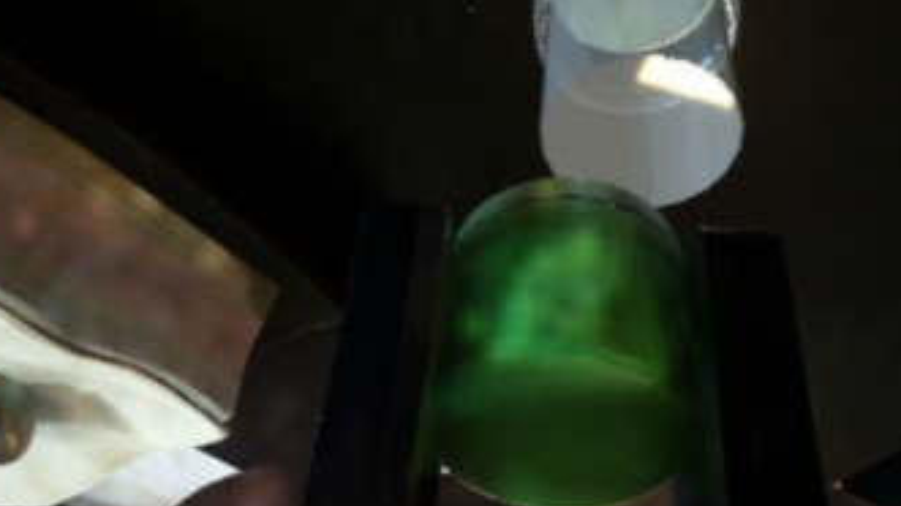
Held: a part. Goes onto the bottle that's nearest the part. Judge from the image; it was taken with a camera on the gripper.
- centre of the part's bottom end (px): (566, 269)
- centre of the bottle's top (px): (641, 140)
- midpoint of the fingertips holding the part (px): (566, 272)
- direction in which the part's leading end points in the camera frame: [0.05, -0.66, 0.75]
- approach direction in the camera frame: [0.06, -0.75, 0.66]
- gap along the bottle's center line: 8 mm
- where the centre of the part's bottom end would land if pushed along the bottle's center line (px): (567, 215)
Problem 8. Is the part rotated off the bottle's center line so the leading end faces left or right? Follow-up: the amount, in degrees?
1° left
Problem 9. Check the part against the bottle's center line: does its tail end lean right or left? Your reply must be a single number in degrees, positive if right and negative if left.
+1
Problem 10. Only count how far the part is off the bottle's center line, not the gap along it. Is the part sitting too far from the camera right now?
Yes
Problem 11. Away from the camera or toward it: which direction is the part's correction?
Toward the camera.
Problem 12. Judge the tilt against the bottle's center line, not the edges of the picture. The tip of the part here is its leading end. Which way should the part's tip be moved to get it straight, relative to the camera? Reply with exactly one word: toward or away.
toward
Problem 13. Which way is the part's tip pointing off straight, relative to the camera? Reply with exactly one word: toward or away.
away
